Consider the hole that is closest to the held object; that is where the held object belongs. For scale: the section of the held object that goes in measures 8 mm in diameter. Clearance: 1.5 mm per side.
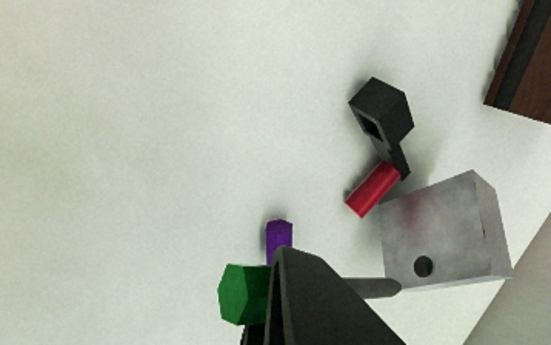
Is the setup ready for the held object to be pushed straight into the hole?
No. Move the held object 10.2 mm toward the top of the picture and 2.7 mm further from the camera. Then guide it straight in.

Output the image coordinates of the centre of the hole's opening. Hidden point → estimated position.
[423, 266]

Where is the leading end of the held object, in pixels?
[397, 287]

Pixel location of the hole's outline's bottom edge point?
[422, 277]

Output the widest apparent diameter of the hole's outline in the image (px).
22 px

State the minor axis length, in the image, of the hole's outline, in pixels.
19 px

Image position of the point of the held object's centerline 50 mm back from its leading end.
[302, 290]

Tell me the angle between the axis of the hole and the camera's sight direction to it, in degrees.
29°

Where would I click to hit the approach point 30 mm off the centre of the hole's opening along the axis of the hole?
[388, 262]

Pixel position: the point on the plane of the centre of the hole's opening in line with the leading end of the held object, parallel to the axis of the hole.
[427, 287]

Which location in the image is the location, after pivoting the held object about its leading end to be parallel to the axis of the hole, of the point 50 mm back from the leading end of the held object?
[303, 286]
